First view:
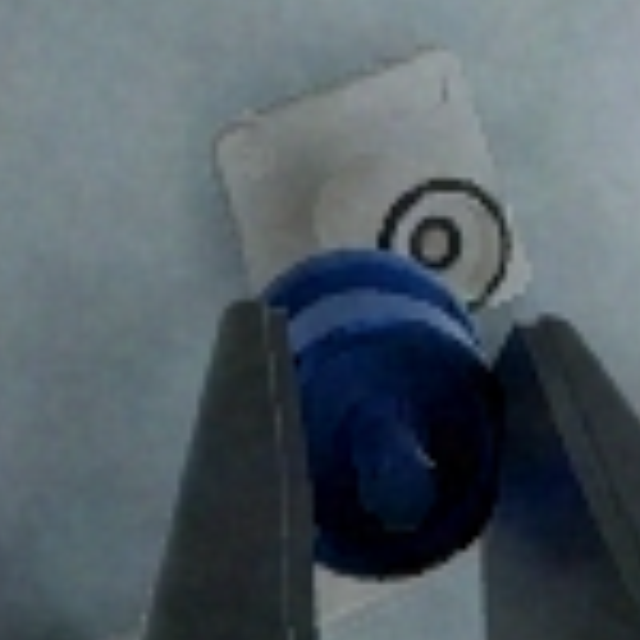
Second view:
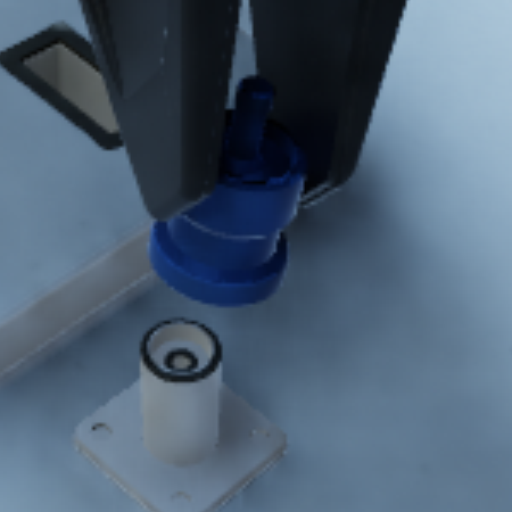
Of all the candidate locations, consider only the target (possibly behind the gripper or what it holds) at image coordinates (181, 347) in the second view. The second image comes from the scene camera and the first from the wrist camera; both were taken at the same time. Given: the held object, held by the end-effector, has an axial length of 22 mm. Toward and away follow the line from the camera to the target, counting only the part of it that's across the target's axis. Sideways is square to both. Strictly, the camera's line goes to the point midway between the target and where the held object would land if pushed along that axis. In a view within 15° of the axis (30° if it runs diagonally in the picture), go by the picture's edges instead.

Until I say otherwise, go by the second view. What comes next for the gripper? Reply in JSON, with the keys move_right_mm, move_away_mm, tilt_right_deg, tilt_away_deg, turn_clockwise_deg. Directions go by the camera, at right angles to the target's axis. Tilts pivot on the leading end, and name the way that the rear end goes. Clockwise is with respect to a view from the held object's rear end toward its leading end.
{"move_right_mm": -3.3, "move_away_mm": -8.6, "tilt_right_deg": -7, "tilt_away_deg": -7, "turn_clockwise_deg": 0}
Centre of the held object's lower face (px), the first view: (354, 374)
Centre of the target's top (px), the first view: (447, 249)
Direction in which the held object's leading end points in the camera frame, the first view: [-0.13, 0.00, 0.99]
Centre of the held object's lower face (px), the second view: (216, 262)
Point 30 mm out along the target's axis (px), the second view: (188, 125)
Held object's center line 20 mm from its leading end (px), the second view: (252, 104)
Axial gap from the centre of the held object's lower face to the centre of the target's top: 4 mm
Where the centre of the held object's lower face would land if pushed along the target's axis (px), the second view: (215, 287)
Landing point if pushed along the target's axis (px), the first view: (336, 361)
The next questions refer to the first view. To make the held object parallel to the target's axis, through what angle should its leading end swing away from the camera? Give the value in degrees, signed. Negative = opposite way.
-7
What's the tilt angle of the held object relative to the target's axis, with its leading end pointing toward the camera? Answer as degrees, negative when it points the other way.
-7
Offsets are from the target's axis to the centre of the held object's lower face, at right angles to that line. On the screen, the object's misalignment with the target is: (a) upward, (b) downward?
(b) downward
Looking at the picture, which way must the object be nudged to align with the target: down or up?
Up
